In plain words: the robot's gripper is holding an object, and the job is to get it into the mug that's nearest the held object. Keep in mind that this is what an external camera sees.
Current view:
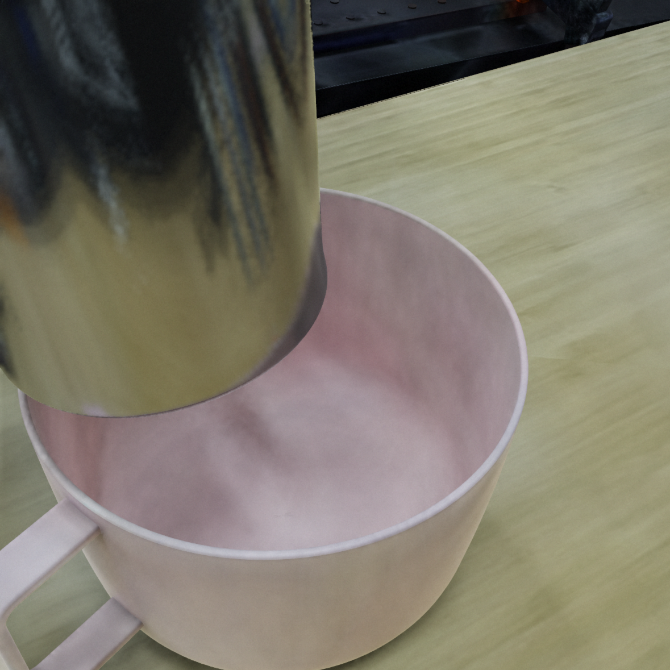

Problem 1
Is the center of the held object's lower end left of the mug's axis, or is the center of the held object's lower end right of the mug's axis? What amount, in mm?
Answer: left, 25.9 mm
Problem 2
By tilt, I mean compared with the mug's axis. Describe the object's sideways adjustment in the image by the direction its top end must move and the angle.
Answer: Right, 7.1°
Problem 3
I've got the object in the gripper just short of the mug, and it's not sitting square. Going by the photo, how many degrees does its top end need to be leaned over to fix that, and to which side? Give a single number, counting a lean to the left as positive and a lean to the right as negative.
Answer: -7.1°
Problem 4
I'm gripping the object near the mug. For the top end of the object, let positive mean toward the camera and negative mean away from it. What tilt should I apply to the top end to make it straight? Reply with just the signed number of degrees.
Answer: 5.1
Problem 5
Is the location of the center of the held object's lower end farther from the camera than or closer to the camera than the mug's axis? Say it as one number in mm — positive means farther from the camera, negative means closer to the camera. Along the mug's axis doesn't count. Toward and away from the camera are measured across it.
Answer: -1.7
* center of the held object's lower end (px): (164, 300)
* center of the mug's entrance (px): (278, 335)
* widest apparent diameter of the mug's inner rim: 496 px
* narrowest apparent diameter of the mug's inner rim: 359 px
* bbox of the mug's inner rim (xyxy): [24, 190, 520, 550]
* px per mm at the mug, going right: 4.0
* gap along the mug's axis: 16.7 mm
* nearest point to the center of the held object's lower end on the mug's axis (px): (276, 286)
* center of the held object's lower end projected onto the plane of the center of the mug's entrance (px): (173, 350)
